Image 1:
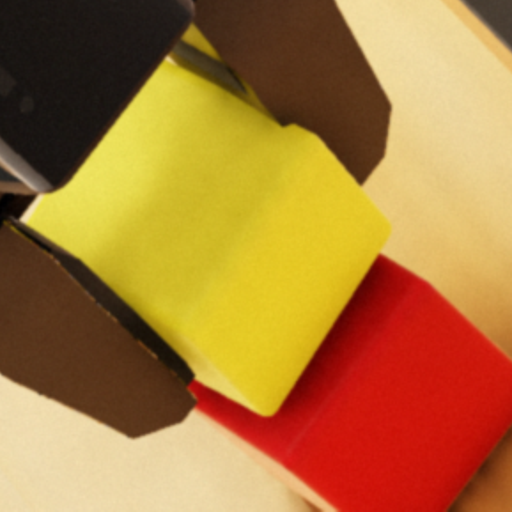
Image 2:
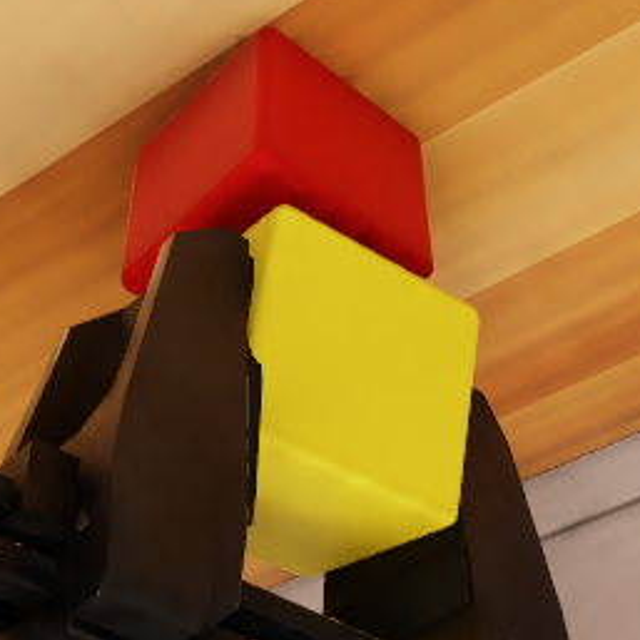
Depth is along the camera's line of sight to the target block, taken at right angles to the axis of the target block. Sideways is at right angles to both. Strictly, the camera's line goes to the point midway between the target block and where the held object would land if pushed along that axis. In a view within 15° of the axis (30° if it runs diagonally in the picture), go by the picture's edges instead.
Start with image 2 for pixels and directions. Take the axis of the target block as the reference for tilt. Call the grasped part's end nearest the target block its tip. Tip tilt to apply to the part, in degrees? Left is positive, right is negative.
+9°
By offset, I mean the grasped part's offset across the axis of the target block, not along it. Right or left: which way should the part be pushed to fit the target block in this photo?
It should be pushed to the left.
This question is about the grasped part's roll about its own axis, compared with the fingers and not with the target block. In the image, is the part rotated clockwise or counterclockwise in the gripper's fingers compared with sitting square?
counterclockwise
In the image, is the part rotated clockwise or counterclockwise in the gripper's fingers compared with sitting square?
counterclockwise
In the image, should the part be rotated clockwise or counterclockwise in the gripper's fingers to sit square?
clockwise
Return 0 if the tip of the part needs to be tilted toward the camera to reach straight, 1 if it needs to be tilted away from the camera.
1
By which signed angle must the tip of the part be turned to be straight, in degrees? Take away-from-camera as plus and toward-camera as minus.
+13°
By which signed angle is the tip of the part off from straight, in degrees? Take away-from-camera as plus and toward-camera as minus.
-13°
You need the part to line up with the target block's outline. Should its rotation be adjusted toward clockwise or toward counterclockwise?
It should be adjusted toward clockwise.
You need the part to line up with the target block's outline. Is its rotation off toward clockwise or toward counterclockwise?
It's off toward counterclockwise.
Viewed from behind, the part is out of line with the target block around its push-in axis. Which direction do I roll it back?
Clockwise
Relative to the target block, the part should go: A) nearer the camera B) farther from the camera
B
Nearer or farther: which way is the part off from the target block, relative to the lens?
Nearer
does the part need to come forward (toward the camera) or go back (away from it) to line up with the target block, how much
back, 3 mm
